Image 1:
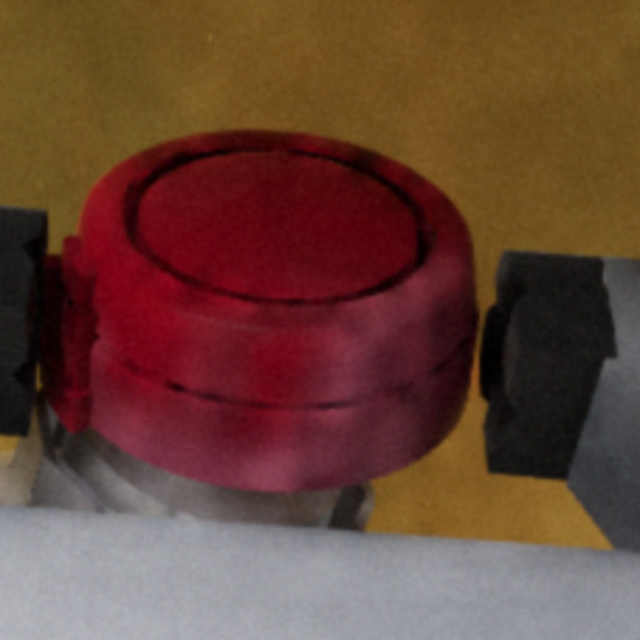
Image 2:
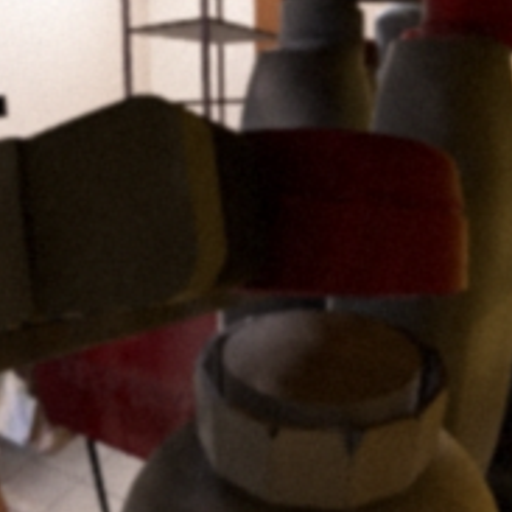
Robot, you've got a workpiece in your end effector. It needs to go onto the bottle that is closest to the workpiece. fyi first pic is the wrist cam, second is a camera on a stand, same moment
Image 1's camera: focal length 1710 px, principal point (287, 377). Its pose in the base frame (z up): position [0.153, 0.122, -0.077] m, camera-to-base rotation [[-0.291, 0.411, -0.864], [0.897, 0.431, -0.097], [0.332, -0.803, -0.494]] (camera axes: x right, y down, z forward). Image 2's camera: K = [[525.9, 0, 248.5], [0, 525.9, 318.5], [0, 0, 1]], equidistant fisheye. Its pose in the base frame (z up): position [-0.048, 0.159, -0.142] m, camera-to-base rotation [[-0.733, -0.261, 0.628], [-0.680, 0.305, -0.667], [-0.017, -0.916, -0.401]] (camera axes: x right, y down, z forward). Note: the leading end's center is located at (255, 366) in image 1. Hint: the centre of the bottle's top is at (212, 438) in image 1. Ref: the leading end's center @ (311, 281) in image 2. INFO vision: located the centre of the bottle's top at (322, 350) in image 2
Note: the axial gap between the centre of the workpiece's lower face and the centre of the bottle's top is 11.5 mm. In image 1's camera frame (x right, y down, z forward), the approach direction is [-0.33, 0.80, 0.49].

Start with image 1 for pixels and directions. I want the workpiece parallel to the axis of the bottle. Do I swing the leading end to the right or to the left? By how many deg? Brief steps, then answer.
Leading end at (255, 366)
10 mm back along its center line: (261, 287)
If it were straight, that would be at (285, 288)
The difference has a component of 22.6 px to the left
At about 9.63 px/mm, that's 22.6 / 9.63 = 2.3 mm
Its rear end leans asin(2.3 / 10) = 13° that way, so its leading end points to the right
So: left, 13 degrees
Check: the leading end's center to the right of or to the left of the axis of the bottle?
right
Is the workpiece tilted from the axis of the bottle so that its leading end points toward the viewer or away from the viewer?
away
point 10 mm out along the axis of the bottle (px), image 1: (241, 365)
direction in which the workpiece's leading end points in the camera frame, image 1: [-0.08, 0.81, 0.58]
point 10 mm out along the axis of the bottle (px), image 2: (325, 289)
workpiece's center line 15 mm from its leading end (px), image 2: (314, 178)
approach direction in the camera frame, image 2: [0.02, 0.92, 0.40]
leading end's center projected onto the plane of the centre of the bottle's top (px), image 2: (309, 350)
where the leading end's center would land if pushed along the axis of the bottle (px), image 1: (221, 449)
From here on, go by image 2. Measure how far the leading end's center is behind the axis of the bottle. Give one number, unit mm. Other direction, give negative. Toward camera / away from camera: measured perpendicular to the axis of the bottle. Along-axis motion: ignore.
-0.5
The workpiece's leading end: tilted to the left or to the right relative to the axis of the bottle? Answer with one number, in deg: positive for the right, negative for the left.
0
